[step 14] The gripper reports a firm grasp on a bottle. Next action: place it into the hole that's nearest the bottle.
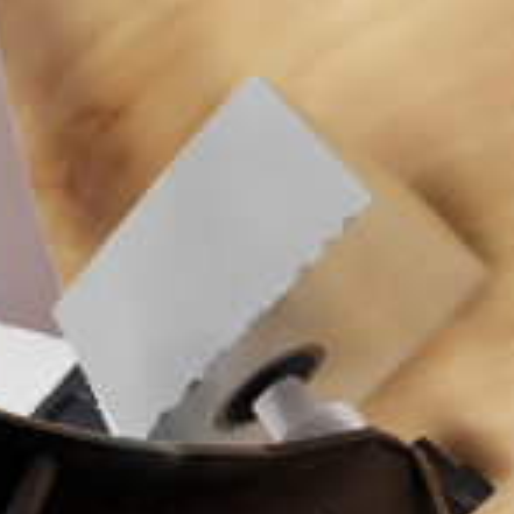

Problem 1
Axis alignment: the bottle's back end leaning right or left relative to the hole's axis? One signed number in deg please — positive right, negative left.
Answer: 1
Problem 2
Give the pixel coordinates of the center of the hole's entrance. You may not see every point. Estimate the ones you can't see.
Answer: (270, 389)
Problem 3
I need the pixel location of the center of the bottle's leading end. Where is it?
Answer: (276, 394)
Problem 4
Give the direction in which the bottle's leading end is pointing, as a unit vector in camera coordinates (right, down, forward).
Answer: [-0.61, -0.62, 0.49]
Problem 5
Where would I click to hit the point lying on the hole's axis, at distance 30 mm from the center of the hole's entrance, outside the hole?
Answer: (359, 505)
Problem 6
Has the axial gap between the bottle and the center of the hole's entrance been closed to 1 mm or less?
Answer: Yes
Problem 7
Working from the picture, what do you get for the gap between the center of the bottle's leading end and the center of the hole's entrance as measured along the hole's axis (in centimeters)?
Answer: 0.07 cm
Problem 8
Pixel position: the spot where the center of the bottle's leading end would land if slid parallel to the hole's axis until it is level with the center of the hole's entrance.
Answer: (274, 392)
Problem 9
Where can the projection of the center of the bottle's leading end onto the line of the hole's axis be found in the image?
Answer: (272, 392)
